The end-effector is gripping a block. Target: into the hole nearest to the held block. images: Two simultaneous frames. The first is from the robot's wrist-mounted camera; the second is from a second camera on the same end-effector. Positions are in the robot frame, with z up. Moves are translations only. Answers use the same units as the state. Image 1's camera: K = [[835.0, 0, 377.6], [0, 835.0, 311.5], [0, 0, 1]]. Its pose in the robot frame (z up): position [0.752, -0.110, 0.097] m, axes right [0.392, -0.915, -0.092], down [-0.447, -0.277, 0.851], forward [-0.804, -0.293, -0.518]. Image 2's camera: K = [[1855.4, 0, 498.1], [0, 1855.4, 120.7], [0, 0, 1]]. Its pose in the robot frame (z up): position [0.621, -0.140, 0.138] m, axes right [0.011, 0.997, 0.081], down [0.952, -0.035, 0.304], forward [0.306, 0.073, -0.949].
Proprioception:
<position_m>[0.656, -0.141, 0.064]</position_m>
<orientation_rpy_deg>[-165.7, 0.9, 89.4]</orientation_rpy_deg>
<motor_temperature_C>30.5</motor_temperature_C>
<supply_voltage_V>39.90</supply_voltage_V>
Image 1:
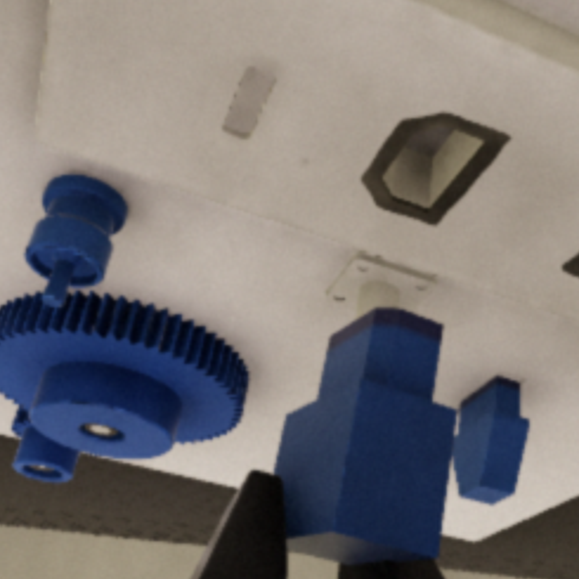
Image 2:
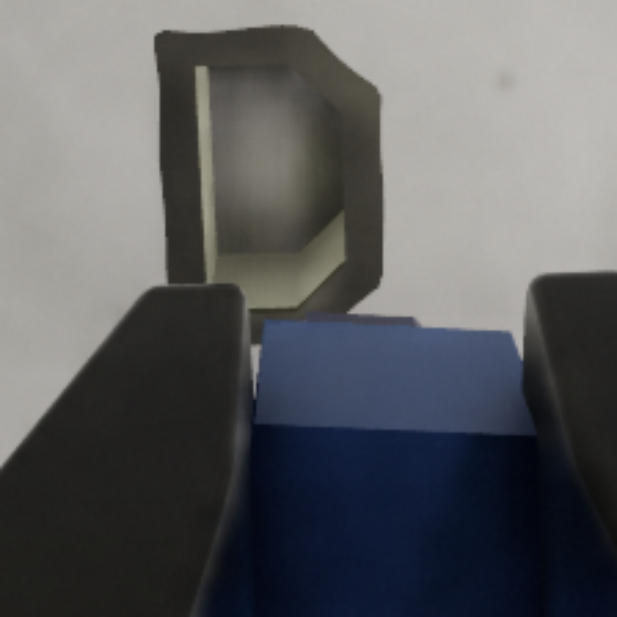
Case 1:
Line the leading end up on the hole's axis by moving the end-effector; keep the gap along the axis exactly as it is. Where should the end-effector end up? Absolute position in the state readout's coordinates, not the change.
[0.652, -0.147, 0.064]
